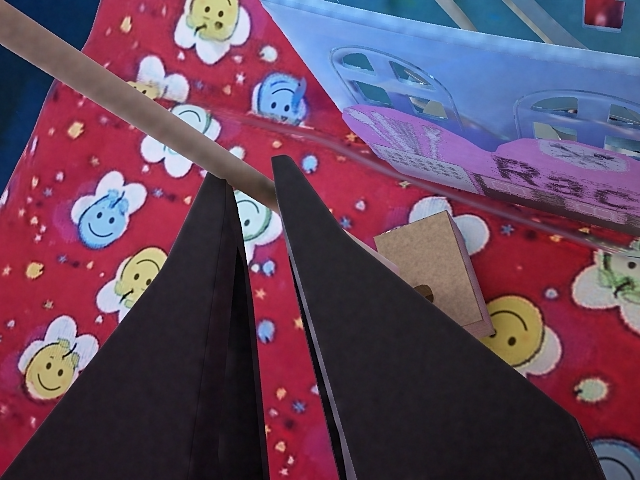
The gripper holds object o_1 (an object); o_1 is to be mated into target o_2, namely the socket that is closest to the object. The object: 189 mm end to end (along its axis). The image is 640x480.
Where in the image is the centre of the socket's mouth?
(421, 296)
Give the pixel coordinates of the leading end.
(392, 272)
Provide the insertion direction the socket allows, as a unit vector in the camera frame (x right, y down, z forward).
[0.37, 0.28, 0.88]
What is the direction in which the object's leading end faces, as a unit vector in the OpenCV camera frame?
[0.35, 0.21, 0.91]
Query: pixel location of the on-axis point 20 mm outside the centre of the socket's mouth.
(406, 283)
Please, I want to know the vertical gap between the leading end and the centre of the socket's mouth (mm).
24.0 mm
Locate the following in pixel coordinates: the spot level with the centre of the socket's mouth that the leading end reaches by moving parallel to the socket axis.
(411, 289)
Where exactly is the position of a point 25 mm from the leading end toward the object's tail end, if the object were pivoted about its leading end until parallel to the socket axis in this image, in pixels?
(367, 251)
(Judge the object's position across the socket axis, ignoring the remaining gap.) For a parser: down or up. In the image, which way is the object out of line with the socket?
up
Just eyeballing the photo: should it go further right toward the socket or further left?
It should go further right.
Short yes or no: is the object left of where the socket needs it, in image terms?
Yes
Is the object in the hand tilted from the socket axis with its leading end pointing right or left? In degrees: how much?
left, 1°
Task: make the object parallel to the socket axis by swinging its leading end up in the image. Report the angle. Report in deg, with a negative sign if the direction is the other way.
-5
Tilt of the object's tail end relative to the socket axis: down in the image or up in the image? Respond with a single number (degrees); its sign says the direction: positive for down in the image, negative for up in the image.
5
